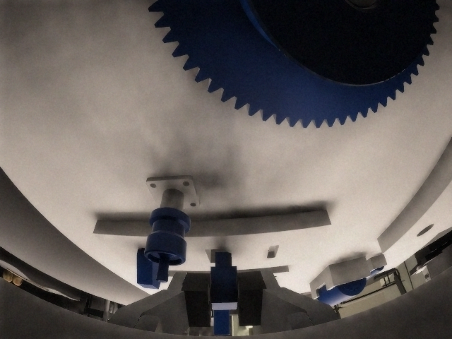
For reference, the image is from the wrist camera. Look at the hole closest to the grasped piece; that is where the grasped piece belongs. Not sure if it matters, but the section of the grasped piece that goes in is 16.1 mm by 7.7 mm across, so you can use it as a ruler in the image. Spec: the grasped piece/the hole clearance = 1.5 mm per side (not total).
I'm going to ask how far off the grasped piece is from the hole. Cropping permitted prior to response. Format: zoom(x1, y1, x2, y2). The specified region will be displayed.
zoom(170, 210, 280, 320)
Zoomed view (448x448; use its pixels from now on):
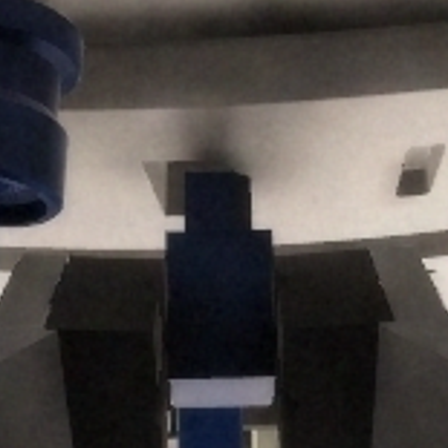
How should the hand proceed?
Roll the grasped piece 4.7° counterclockwise, as seen from its back end. Shift the grasped piece 3 mm left and 3 mm away from the camera. Then guide it straight in.
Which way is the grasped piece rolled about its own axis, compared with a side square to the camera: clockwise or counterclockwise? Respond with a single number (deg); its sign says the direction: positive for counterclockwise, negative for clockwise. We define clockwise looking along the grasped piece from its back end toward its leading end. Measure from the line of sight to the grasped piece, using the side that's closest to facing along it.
-0.1
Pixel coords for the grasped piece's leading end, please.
[218, 197]
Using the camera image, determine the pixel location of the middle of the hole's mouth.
[195, 191]
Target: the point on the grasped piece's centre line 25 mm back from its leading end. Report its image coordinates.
[222, 391]
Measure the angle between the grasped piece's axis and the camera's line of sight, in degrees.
67.2°
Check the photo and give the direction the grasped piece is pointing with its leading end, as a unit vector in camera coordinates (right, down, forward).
[-0.02, -0.68, 0.73]
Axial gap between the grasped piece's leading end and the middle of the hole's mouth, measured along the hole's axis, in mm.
2 mm
